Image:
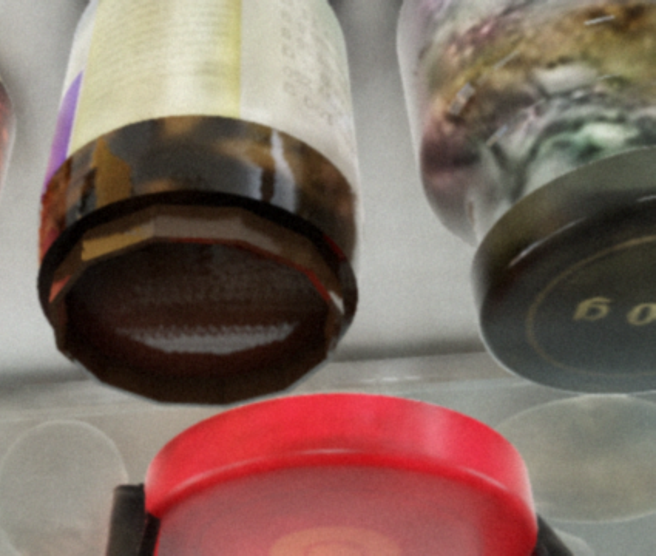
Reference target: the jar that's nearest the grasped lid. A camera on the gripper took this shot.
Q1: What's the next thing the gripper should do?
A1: Move the grasped lid 24.4 mm left and 2.3 mm toward the camera. Then slide it straight on.
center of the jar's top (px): (194, 333)
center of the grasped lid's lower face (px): (330, 492)
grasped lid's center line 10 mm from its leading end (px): (334, 548)
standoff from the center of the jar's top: 32.4 mm
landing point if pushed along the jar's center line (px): (320, 339)
